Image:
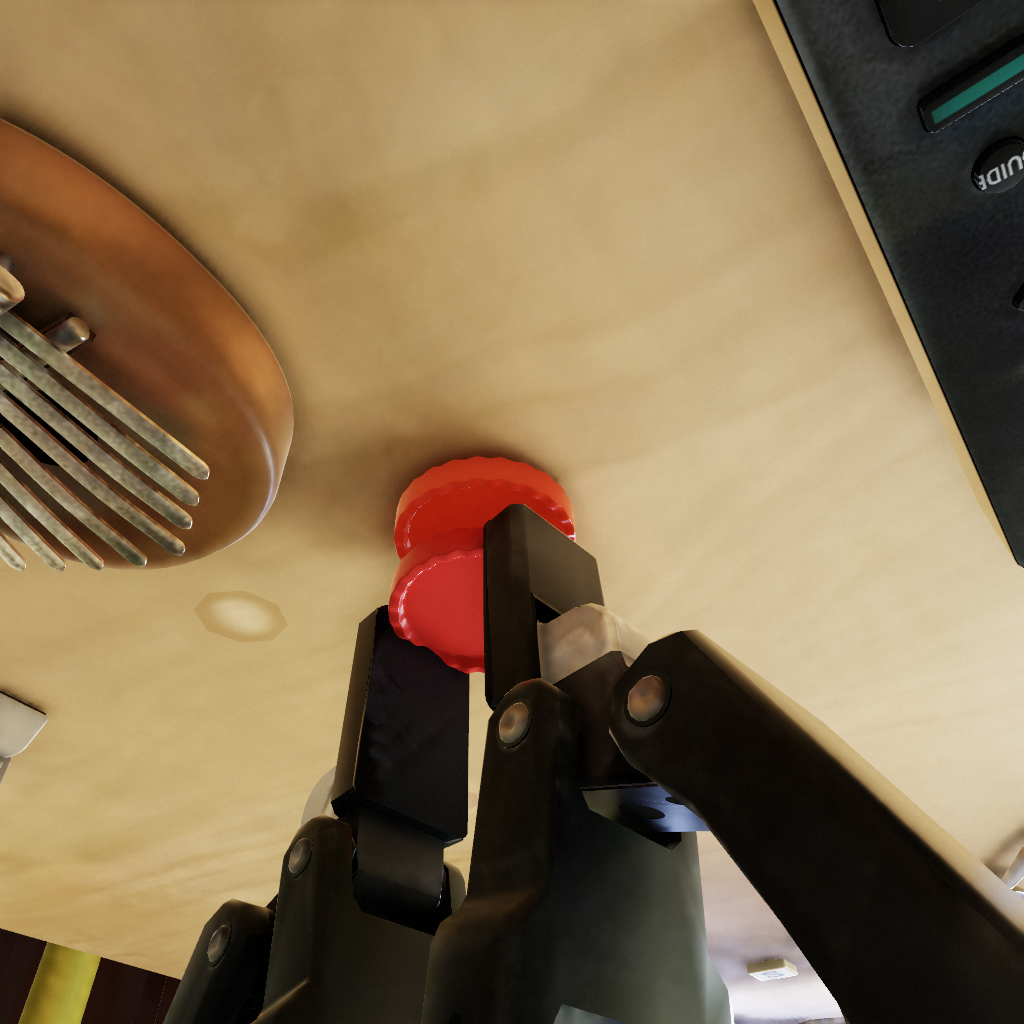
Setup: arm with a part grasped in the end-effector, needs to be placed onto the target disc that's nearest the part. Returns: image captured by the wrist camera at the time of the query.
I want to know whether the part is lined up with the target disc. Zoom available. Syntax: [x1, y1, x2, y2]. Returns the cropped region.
[230, 370, 590, 730]
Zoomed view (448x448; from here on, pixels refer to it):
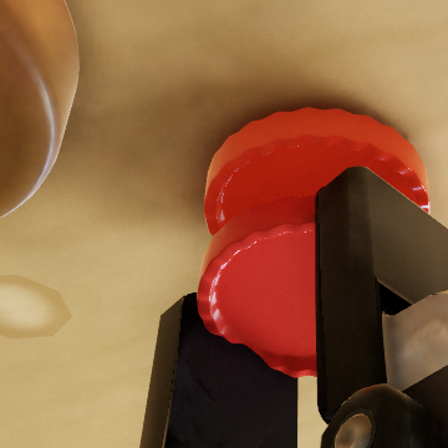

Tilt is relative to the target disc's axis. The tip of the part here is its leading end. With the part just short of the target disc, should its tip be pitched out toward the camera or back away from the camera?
Out toward the camera

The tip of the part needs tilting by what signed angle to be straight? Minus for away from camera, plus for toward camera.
+6°

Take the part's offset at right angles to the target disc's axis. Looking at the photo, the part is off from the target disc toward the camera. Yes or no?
No

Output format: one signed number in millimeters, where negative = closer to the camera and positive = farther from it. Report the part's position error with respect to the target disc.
7.9

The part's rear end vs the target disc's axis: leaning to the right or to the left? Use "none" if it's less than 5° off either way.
none
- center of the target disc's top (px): [317, 218]
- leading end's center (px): [312, 275]
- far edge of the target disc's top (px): [315, 286]
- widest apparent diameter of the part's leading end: 222 px
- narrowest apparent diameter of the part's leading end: 154 px
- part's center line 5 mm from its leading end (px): [312, 301]
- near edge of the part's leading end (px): [313, 192]
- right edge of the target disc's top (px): [430, 219]
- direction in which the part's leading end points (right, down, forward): [-0.01, -0.65, 0.76]
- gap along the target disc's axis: 4.1 mm
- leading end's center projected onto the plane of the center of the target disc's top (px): [313, 253]
